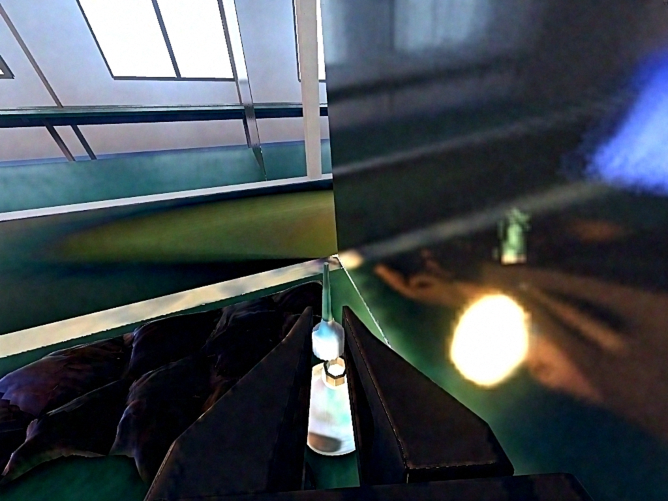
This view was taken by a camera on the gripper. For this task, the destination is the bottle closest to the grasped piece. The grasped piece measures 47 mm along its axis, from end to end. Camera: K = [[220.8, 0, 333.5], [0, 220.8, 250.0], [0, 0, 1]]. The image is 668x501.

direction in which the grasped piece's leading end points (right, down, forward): [0.01, 0.91, 0.41]
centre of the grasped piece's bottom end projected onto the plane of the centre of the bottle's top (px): [328, 351]
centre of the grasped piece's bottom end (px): [328, 347]
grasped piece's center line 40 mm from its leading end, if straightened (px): [327, 290]
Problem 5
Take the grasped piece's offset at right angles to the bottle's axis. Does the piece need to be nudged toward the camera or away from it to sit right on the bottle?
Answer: Toward it
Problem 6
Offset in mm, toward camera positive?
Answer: -7 mm
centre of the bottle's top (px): [336, 365]
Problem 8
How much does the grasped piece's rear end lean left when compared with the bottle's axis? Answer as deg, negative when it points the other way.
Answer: 1
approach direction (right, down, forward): [0.00, 0.81, 0.59]
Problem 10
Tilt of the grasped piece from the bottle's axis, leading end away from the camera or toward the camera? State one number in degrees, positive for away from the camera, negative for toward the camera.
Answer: -12
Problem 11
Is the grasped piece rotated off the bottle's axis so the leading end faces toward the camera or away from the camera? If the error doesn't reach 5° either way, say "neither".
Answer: toward
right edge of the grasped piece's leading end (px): [344, 346]
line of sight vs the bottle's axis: 26°
